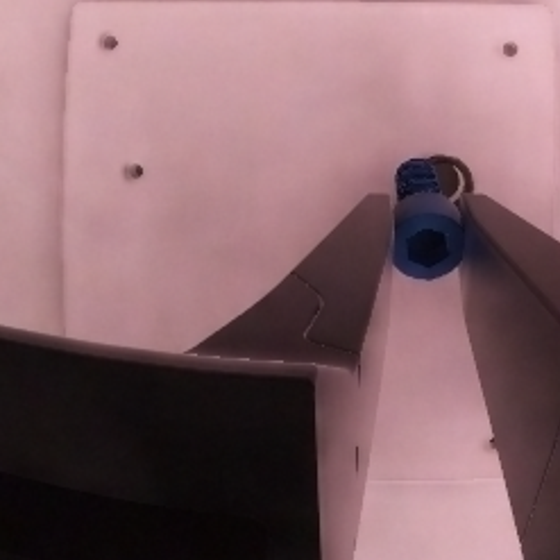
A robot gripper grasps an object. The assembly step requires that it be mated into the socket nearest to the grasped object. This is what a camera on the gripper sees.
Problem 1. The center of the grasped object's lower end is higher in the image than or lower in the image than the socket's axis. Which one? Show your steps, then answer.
Leading end at [415, 175], socket at [443, 184]
Gap along the axis ≈ 8.6 mm
Pushed straight in, it lands at [413, 173]
Its miss has a component of 11.5 px up in the image
Scale that way ≈ 4.69 px/mm
Offset = 11.5 / 4.69 = 2.5 mm
Answer: Higher
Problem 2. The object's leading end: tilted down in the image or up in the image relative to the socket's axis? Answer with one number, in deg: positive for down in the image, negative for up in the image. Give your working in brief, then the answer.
Leading end at [415, 175]
20 mm back along its center line: [423, 224]
If it were straight, that would be at [420, 183]
The difference has a component of 41.7 px down in the image
At about 5.85 px/mm, that's 41.7 / 5.85 = 7.1 mm
Its back end leans asin(7.1 / 20) = 21° that way, so its leading end points up in the image
Answer: -21
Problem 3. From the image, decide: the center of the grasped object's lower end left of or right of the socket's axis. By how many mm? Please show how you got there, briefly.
Leading end at [415, 175], socket at [443, 184]
Gap along the axis ≈ 8.6 mm
Pushed straight in, it lands at [413, 173]
Its miss has a component of 29.4 px left
Scale that way ≈ 4.72 px/mm
Offset = 29.4 / 4.72 = 6.2 mm
Answer: Left, 6.2 mm
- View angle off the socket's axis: 7°
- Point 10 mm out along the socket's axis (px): [447, 188]
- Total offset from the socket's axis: 6.7 mm
